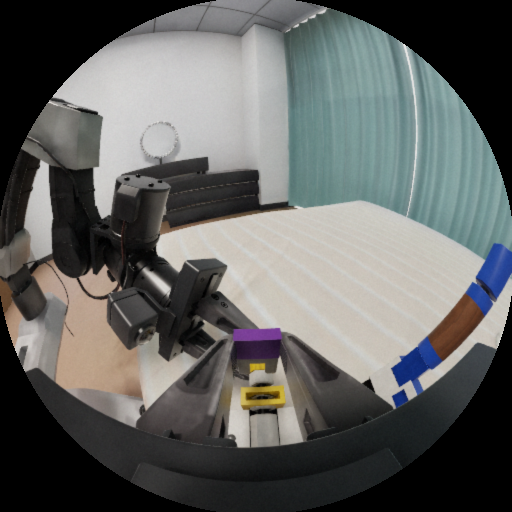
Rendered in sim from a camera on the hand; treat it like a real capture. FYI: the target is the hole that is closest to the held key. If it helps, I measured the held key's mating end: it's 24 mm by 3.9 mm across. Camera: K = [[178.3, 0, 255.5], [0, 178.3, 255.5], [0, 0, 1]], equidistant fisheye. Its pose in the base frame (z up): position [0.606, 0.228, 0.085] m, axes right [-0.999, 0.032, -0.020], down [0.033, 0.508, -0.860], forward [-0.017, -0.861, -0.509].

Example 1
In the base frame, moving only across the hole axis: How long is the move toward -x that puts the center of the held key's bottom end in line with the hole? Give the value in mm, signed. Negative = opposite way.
3.0
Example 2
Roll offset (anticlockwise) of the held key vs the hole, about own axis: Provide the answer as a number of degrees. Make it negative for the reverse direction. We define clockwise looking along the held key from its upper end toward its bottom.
0
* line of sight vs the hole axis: 14 deg
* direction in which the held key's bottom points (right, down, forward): [0.01, 0.91, 0.42]
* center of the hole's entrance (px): [262, 395]
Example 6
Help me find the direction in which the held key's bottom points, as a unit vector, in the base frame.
[0.01, 0.10, -0.99]
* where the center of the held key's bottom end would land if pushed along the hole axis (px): [257, 382]
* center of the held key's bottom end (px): [257, 373]
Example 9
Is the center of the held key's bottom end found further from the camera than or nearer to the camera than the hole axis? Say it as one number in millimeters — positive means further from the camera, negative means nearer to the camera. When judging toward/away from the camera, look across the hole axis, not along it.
11.7
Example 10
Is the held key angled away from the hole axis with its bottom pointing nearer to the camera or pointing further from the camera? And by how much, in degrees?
nearer, 6 deg
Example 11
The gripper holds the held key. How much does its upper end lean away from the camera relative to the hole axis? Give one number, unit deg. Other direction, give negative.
6
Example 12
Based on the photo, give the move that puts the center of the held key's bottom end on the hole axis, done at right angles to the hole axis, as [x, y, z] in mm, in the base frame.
[-3.0, 11.9, 0.0]
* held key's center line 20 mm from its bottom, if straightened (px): [257, 360]
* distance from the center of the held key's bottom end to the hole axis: 12.2 mm
